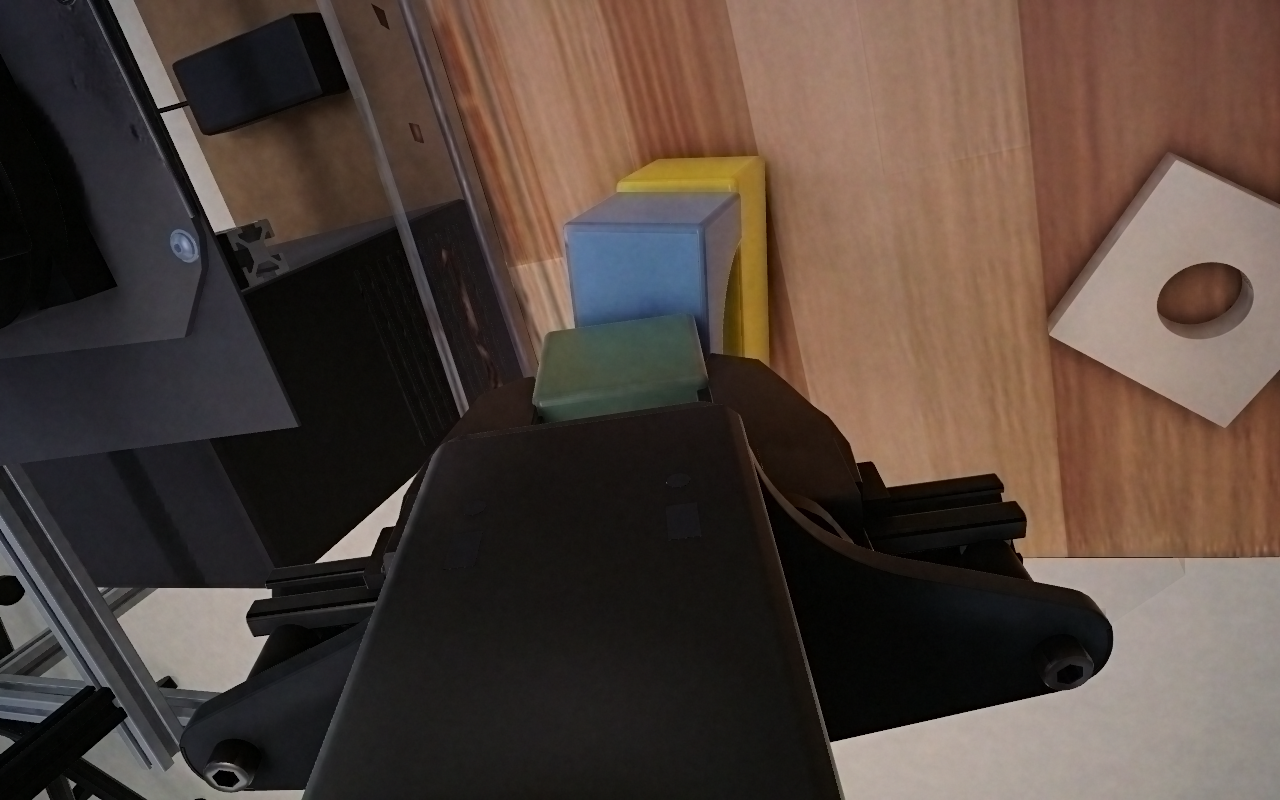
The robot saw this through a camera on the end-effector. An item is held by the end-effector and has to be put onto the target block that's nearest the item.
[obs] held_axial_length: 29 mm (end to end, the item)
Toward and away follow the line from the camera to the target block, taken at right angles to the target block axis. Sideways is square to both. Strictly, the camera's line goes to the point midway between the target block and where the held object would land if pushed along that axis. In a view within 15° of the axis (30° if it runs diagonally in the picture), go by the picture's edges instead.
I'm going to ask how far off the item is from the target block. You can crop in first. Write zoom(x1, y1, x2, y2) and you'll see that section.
zoom(430, 70, 940, 580)
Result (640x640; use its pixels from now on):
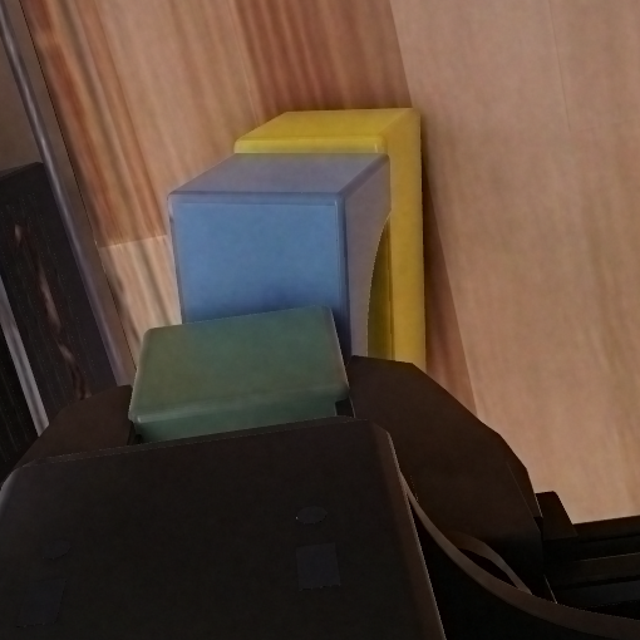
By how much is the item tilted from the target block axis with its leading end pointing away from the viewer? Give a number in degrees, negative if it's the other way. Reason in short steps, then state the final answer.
Leading end at (249, 395)
10 mm back along its center line: (250, 425)
If it were straight, that would be at (225, 423)
The difference has a component of 12.1 px toward the viewer
At about 5.45 px/mm, that's 12.1 / 5.45 = 2.2 mm
Its rear end leans asin(2.2 / 10) = 13° that way, so its leading end points away from the viewer
=> 13
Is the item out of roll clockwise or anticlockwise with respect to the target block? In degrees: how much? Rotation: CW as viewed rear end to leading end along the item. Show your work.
Across its leading end, its midline runs from (159, 407) to (339, 383)
Matched to the target block, that would run from (158, 403) to (339, 387)
So it's rolled about 3° anticlockwise
=> 3 deg anticlockwise
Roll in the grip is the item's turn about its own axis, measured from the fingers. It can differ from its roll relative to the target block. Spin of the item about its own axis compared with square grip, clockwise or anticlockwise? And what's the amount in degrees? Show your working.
Across its leading end, its midline runs from (159, 407) to (339, 383)
Square in the fingers, that would run from (159, 408) to (339, 382)
So it's rolled about 1° clockwise
=> 1 deg clockwise
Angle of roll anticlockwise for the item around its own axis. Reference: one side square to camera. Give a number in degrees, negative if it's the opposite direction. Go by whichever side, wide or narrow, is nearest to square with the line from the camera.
6
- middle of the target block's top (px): (265, 375)
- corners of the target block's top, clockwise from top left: (162, 192), (343, 194), (358, 541), (202, 519)
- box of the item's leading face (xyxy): [142, 300, 348, 482]
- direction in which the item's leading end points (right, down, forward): [-0.03, -0.46, 0.89]
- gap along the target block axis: 7.4 mm
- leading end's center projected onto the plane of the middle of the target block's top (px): (265, 376)
